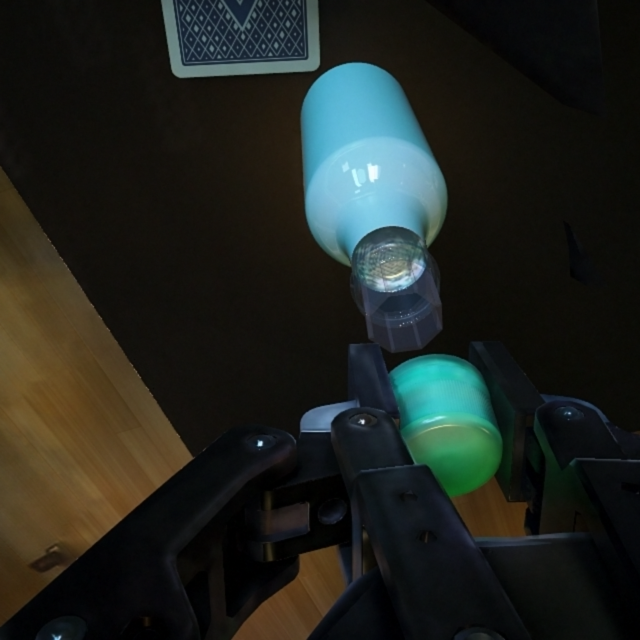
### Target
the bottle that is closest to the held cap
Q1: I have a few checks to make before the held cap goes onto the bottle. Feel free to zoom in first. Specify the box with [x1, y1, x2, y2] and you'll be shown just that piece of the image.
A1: [270, 220, 530, 480]
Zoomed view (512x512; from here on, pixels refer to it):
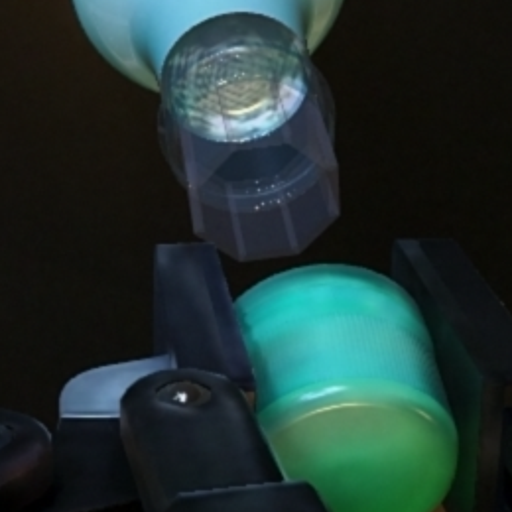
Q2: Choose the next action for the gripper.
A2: Shift the held cap 2 mm left and 5 mm to the near side. Then slide it straight on.
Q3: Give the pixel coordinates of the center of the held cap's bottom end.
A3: (317, 348)
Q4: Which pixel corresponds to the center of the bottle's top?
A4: (264, 200)
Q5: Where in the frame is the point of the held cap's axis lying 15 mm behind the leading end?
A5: (339, 439)
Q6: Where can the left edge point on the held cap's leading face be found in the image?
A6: (211, 372)
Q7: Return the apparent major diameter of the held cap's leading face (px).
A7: 219
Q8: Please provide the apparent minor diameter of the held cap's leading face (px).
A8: 162
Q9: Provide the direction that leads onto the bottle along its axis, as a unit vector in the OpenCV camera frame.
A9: [-0.04, -0.57, 0.82]
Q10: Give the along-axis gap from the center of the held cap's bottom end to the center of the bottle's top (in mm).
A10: 24
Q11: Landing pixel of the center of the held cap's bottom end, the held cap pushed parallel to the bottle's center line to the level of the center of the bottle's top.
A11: (286, 227)
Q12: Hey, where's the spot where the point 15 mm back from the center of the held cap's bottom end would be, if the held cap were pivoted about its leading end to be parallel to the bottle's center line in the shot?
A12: (341, 439)
